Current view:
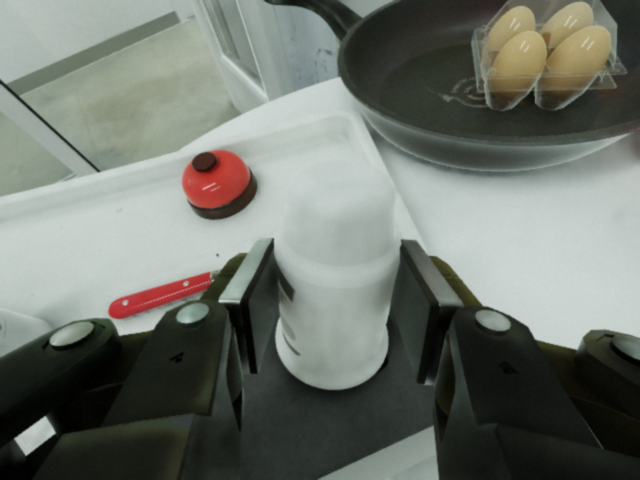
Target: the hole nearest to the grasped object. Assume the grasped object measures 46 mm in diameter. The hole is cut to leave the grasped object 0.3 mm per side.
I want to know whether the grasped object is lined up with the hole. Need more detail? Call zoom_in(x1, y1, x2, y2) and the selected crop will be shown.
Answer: zoom_in(140, 90, 520, 470)
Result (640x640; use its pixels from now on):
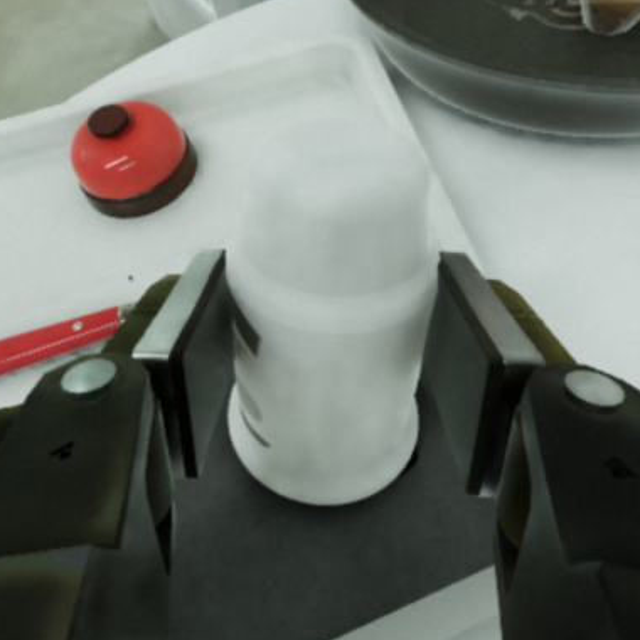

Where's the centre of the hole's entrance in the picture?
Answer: [338, 402]

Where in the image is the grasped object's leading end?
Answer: [322, 408]

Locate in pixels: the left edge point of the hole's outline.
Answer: [248, 393]

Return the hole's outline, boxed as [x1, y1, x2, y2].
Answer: [246, 335, 430, 493]

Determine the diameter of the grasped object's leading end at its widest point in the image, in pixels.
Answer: 190 px

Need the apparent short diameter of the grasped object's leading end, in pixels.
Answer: 165 px

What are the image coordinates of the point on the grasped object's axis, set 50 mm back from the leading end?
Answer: [332, 245]

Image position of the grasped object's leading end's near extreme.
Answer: [314, 504]

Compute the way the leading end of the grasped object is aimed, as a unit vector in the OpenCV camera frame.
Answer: [-0.01, 0.80, 0.60]

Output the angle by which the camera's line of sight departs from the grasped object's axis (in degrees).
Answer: 35°

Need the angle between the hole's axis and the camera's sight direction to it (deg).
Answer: 36°

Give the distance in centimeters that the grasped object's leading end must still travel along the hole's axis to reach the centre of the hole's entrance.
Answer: 0.26 cm

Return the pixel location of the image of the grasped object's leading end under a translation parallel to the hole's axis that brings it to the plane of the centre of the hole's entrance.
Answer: [322, 415]

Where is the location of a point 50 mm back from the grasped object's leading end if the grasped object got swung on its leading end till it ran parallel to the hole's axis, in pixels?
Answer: [331, 244]

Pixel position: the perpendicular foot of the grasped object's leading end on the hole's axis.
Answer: [338, 395]

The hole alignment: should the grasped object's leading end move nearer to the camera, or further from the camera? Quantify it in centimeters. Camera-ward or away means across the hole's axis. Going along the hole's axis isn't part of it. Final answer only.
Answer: Further, 0.43 cm
